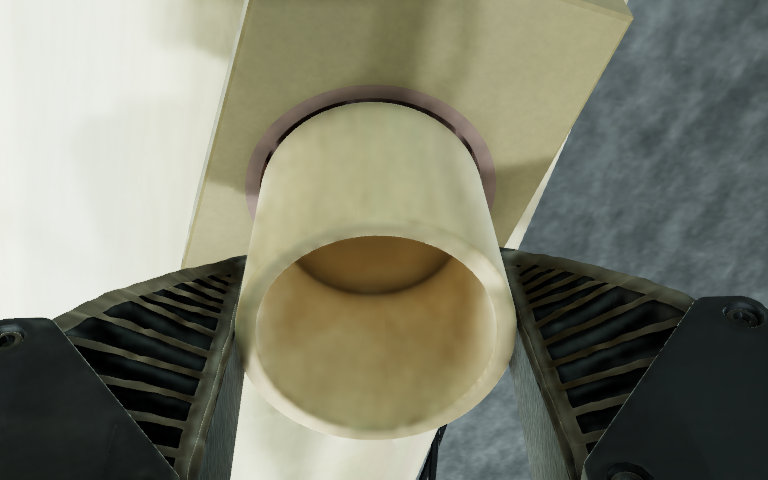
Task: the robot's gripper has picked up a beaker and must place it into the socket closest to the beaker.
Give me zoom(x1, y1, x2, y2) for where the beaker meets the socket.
zoom(190, 0, 620, 430)
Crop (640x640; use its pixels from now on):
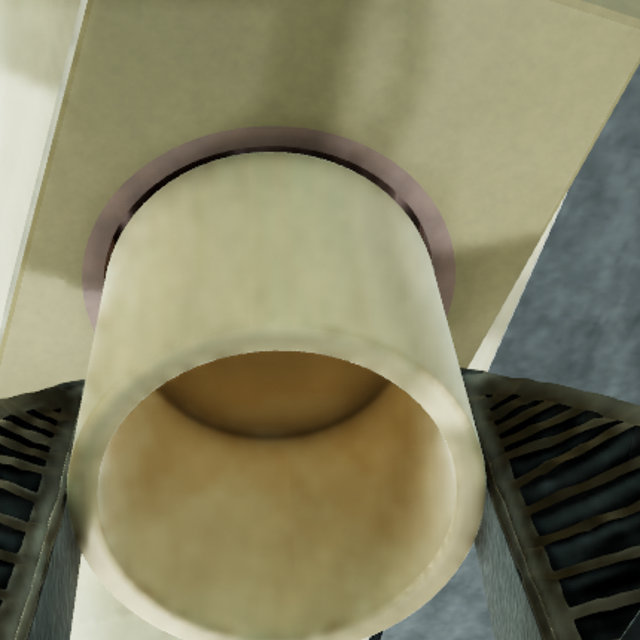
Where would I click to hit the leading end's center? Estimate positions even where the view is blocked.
[270, 303]
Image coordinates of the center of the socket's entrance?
[269, 289]
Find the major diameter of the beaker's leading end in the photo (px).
329
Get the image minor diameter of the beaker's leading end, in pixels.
286
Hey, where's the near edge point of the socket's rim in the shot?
[262, 146]
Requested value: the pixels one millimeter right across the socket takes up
5.6
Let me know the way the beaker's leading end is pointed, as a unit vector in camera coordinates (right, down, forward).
[-0.03, -0.53, 0.85]
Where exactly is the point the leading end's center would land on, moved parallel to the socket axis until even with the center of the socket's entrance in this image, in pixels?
[269, 286]
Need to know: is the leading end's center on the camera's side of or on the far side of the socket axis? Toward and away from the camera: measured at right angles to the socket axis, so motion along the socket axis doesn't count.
Camera's side
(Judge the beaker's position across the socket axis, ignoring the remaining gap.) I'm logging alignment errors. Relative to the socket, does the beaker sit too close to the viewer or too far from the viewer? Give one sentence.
It sits too close to the viewer.
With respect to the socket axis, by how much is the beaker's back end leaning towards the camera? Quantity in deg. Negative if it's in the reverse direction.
9
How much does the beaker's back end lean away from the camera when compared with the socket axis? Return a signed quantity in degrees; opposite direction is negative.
-9
